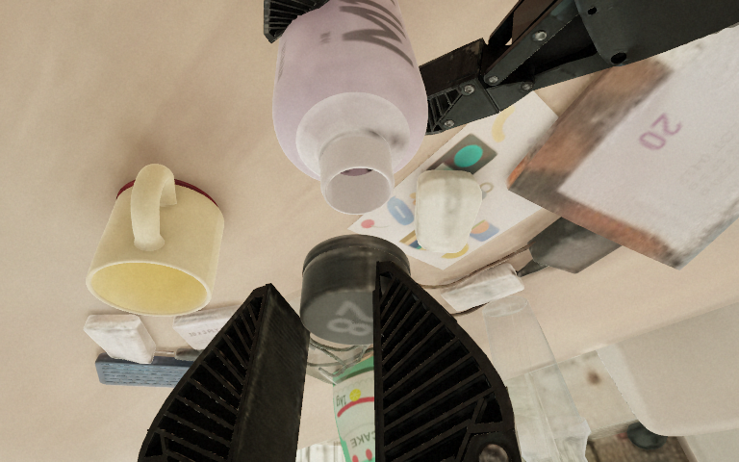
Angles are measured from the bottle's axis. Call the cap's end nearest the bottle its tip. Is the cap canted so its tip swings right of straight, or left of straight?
Right
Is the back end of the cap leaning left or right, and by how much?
Left, 4°
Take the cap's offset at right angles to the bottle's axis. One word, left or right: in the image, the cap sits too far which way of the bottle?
left
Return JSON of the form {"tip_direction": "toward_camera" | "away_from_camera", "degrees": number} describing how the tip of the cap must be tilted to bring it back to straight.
{"tip_direction": "toward_camera", "degrees": 4}
